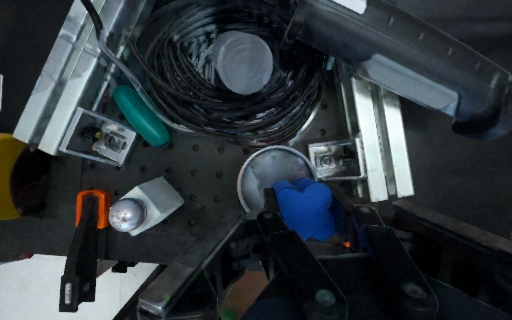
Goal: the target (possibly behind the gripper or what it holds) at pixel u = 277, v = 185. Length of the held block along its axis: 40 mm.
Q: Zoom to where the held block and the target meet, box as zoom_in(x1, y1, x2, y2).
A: zoom_in(210, 100, 390, 280)
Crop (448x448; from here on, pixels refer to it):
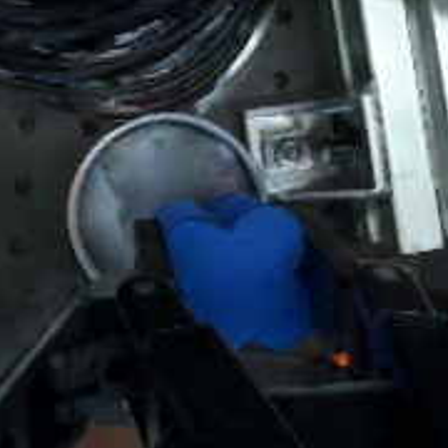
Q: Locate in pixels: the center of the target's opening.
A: [168, 213]
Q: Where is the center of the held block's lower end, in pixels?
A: [210, 254]
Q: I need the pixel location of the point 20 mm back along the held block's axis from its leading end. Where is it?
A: [222, 267]
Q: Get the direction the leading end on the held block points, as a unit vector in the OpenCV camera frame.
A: [-0.02, -0.01, 1.00]
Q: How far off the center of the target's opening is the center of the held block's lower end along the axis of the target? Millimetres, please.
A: Hard to tell when looking along the axis: probably 0 to 7 mm. A look from the side would settle it.
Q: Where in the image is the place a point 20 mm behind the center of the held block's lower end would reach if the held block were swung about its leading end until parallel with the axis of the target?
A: [223, 268]
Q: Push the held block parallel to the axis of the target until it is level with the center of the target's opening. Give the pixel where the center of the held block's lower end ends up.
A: [207, 251]
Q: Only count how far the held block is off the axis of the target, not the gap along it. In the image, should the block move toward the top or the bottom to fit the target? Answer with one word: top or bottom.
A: top
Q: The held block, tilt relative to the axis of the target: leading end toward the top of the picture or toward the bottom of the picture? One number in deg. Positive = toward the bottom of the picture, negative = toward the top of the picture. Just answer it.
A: 0.9
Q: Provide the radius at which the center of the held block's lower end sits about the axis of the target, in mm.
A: 17.7
